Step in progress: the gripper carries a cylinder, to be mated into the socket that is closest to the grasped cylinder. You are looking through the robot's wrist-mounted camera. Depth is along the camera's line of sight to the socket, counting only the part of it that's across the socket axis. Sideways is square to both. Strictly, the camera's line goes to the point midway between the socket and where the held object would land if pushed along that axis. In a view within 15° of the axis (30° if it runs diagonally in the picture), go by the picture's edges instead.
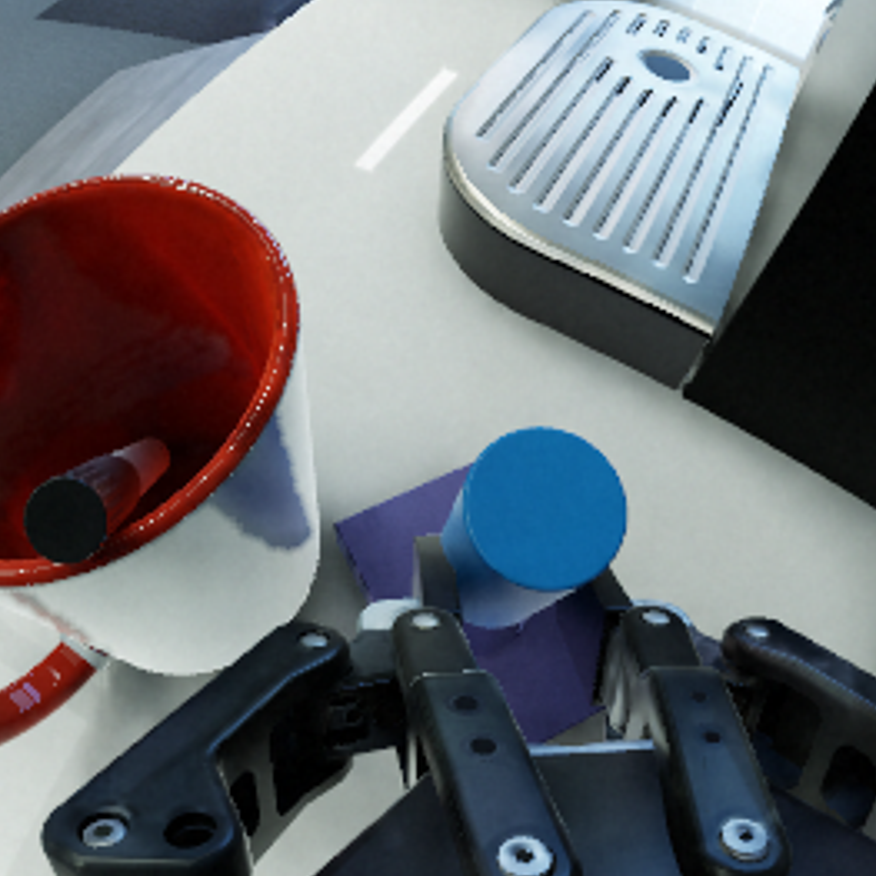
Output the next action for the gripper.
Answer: Swing the cylinder's rear end 4° to the left and 7° further from the camera, pivoting on its leading end. Move the cylinder 0.6 mm to the left and 2.8 mm nearer to the camera. Then slide it straight in.

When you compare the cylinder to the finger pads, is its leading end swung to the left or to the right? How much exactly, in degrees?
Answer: Left, 1°

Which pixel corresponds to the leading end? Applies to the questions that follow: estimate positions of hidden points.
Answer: (491, 568)

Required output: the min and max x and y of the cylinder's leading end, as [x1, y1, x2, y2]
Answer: [431, 511, 549, 628]

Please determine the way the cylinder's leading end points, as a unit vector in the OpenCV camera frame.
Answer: [-0.05, 0.21, 0.98]

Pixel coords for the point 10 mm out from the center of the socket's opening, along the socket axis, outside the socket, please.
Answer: (478, 591)

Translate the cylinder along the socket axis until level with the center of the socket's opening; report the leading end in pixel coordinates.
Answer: (479, 594)
